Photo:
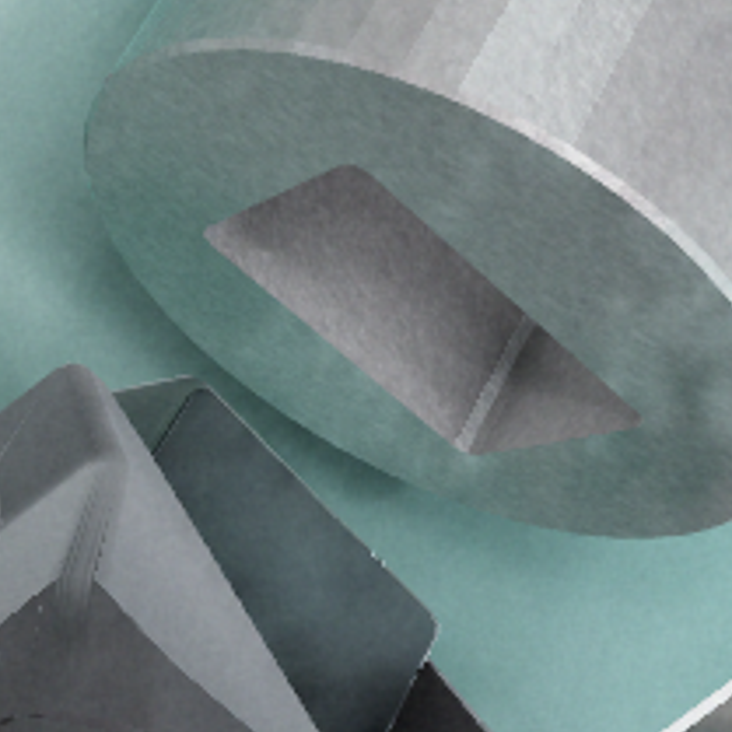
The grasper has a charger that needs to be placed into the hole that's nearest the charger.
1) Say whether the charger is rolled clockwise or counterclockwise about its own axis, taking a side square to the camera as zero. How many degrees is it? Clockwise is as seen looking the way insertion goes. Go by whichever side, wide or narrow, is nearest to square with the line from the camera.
clockwise, 30°
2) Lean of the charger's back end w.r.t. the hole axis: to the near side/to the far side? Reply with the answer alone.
near side
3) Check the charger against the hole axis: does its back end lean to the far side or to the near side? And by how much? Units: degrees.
near side, 6°
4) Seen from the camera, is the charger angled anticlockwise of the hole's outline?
No
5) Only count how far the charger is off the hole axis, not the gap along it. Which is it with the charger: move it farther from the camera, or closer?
Move it closer to the camera, 7.6 mm.
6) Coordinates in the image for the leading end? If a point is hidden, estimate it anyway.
[239, 509]
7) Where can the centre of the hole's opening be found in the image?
[416, 325]
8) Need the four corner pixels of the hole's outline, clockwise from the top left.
[196, 232], [353, 159], [652, 425], [466, 457]
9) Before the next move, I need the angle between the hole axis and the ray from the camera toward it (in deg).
63°
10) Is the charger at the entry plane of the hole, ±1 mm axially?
no
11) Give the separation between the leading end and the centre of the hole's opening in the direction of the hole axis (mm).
19.8 mm
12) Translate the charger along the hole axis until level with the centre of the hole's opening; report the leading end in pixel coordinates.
[342, 328]
